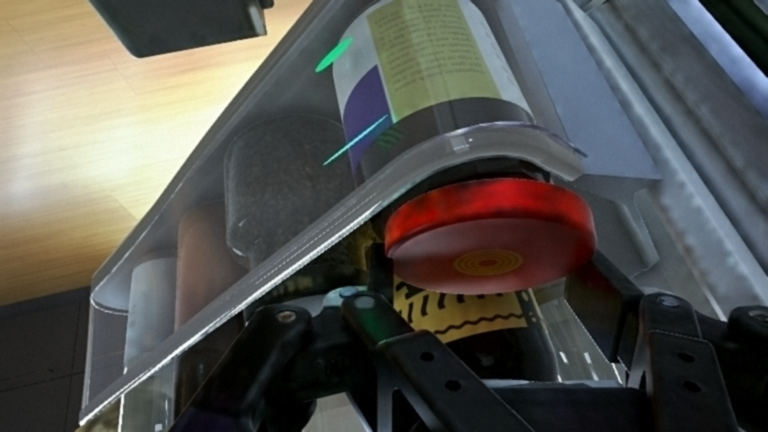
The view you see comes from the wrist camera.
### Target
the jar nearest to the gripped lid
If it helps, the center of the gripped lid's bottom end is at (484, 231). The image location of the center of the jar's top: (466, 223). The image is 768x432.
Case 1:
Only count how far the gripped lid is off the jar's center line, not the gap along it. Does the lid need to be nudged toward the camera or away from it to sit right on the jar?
Away from it
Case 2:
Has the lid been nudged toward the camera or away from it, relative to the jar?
Toward it
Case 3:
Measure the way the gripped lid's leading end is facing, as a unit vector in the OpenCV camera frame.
[0.01, -0.88, 0.47]
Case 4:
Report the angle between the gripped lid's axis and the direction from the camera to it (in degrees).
64.5
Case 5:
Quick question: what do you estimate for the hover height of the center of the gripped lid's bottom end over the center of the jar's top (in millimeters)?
7.6
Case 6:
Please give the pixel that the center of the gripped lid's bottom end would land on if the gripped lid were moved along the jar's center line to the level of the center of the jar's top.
(477, 211)
